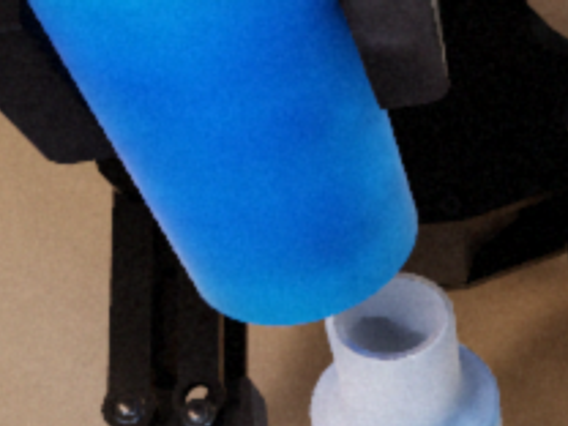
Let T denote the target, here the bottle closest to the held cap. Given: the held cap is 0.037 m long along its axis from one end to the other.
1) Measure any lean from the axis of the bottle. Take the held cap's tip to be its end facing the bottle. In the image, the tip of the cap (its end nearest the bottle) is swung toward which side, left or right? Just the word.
right

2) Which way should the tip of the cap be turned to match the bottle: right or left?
Left

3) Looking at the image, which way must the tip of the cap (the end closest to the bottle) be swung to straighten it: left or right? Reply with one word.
left

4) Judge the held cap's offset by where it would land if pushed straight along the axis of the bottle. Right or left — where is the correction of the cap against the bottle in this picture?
Right
